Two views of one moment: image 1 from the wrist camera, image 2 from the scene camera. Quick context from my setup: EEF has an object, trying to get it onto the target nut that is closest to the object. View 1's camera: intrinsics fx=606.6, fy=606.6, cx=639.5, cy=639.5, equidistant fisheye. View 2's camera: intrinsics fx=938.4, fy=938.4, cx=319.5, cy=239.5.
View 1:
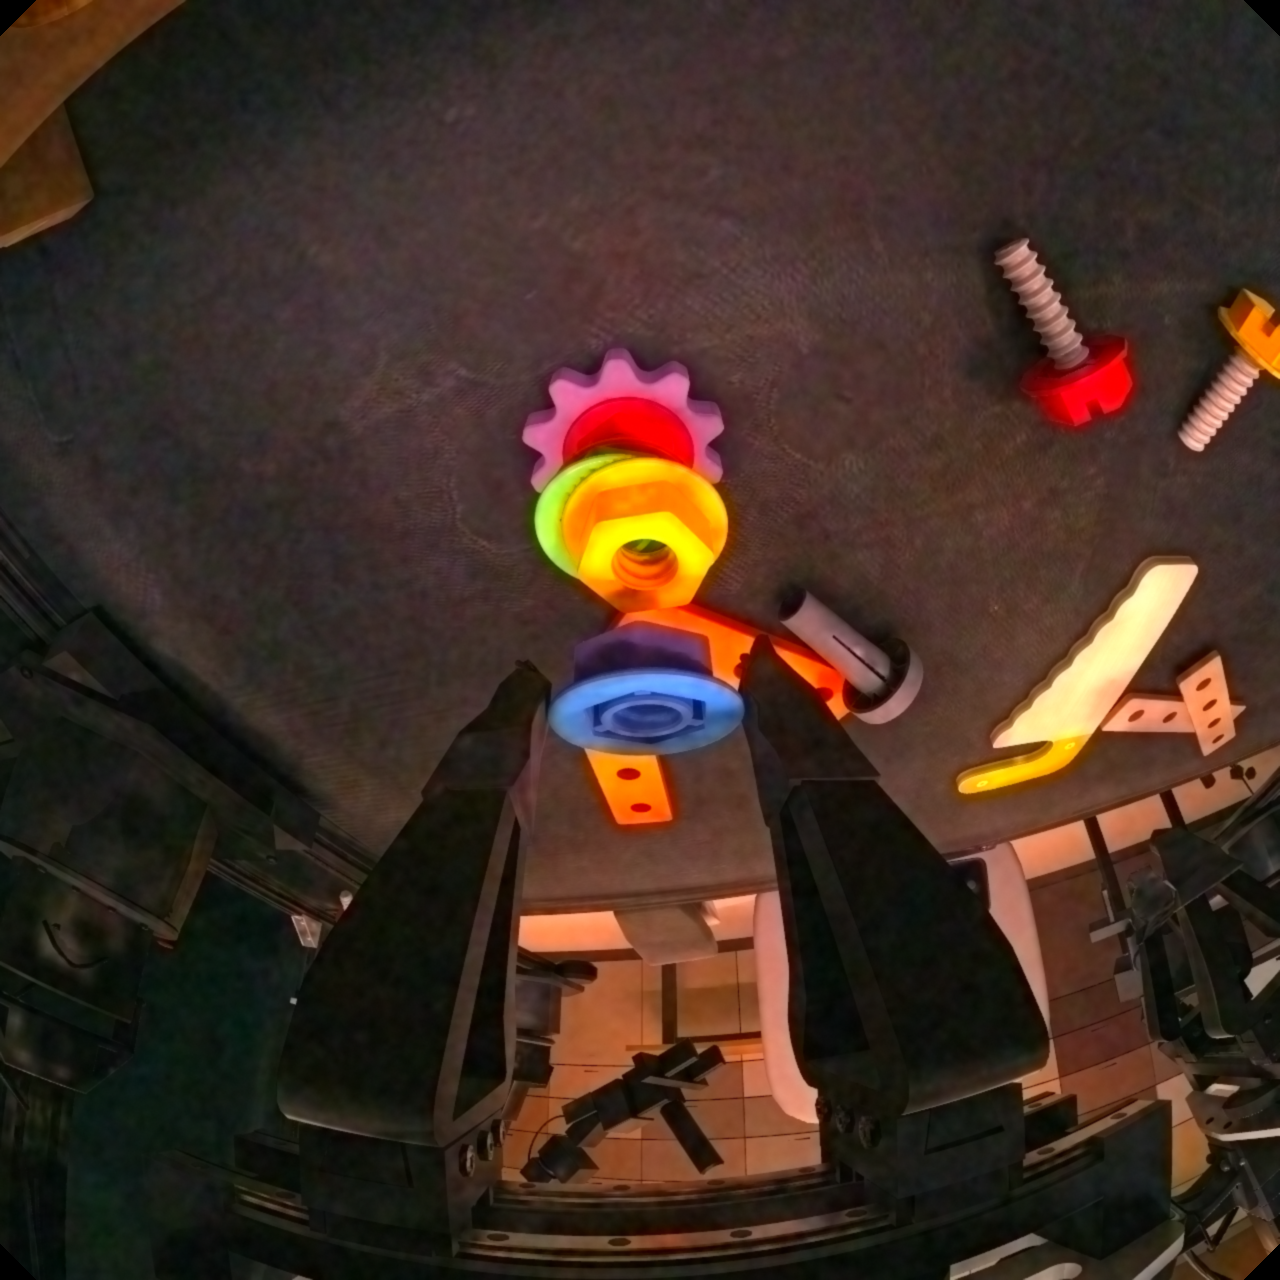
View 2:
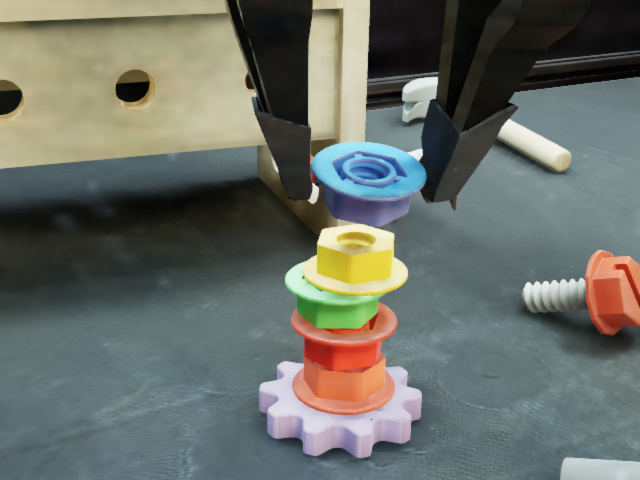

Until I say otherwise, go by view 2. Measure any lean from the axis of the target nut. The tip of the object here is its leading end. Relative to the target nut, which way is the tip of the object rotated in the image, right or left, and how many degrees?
Left, 5 degrees
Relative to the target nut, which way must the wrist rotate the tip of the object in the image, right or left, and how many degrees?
Right, 5 degrees
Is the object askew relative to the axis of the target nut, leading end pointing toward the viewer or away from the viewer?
away
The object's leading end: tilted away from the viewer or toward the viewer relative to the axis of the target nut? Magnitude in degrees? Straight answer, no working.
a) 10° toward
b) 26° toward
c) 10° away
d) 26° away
c
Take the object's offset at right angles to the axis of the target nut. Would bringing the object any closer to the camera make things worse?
Yes
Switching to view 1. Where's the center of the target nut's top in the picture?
(644, 565)
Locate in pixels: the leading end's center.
(644, 659)
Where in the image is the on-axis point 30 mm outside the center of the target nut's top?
(645, 690)
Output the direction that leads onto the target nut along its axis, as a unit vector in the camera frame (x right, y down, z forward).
[0.00, -0.74, 0.68]
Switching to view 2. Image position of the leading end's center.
(364, 203)
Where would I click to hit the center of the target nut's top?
(356, 238)
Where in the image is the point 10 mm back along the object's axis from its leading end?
(368, 175)
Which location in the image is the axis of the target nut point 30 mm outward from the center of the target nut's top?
(359, 148)
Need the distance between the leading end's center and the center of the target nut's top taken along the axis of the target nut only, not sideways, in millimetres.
15.3
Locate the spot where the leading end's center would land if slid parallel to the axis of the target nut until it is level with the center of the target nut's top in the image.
(362, 249)
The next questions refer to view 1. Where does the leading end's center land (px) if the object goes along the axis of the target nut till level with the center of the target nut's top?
(643, 602)
